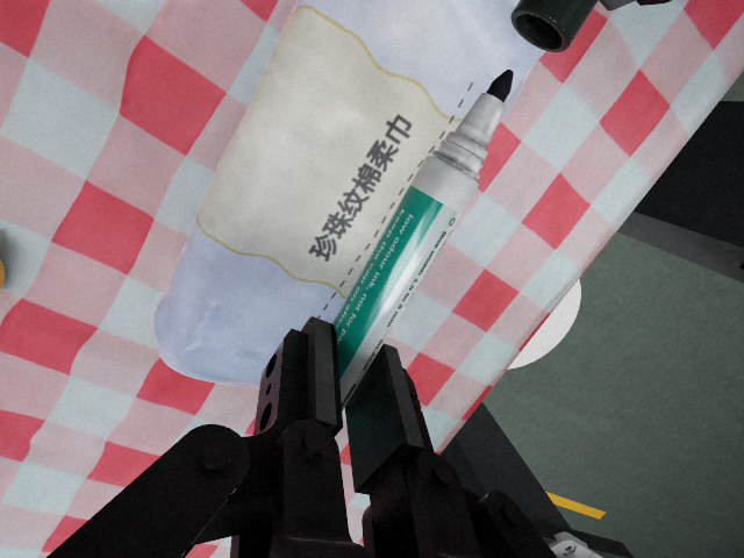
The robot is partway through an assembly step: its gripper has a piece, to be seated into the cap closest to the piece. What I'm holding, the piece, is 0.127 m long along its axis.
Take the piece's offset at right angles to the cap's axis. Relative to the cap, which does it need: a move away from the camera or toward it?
away

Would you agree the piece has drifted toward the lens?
Yes

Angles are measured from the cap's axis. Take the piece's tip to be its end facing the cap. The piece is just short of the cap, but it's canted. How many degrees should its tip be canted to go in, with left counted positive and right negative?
-3°

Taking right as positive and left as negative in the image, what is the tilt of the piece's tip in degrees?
-3°
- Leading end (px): [510, 70]
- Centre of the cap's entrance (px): [538, 32]
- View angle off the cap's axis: 68°
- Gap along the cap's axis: 11.5 mm
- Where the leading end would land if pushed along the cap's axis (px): [539, 25]
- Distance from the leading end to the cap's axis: 3.2 mm
